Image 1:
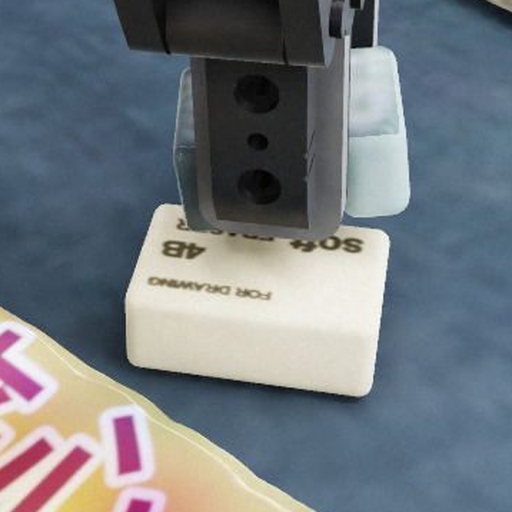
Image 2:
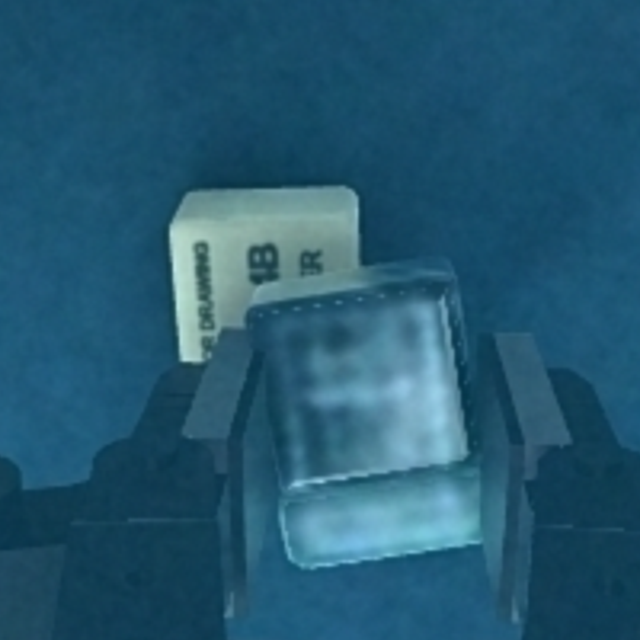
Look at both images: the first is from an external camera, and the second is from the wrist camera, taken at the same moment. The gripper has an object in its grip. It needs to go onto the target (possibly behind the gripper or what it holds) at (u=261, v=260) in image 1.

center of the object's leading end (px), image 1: (296, 179)
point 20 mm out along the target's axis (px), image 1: (266, 159)
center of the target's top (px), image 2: (268, 353)
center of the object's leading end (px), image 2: (372, 391)
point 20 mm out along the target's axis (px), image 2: (257, 418)
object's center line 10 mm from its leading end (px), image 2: (372, 414)
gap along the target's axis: 6.1 mm
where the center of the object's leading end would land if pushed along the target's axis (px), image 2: (372, 372)
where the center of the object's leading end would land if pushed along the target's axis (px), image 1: (294, 208)
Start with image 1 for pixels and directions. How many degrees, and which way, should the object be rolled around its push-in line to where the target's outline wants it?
8° clockwise.
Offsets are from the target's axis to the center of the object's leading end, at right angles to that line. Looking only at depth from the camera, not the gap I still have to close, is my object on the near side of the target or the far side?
It's on the far side.
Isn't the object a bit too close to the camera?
No
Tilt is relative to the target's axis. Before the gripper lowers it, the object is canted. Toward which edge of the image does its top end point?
Left
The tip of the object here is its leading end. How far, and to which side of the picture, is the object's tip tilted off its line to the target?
9° to the right
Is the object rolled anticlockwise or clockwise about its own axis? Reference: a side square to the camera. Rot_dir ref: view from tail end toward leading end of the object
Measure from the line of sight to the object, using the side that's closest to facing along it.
clockwise
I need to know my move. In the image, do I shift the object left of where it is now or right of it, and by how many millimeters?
Left of it, 4.9 mm
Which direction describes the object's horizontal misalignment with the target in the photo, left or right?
Right
